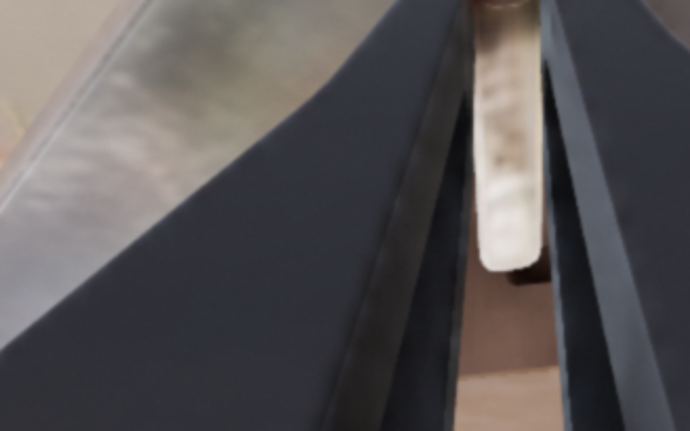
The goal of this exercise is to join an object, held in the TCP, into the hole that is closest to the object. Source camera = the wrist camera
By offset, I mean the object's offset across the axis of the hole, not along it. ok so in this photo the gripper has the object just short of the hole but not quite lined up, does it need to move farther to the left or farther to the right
farther to the right
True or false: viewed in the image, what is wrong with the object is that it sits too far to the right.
False
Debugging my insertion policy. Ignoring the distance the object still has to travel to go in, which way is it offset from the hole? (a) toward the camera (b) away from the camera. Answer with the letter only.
a
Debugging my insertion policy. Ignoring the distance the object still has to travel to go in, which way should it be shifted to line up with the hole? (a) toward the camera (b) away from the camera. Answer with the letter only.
b
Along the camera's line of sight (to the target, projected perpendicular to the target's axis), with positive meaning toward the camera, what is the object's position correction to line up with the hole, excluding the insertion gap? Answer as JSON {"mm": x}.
{"mm": -8.3}
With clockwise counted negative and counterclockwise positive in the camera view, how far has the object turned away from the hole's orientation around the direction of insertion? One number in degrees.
+7°
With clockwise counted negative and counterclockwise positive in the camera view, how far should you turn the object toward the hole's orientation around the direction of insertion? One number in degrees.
-7°
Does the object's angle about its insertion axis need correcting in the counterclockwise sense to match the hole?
No.
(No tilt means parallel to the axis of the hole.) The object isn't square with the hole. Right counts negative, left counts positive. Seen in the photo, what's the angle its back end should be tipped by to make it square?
8°
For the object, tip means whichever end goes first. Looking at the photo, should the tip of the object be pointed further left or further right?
It should be pointed further right.
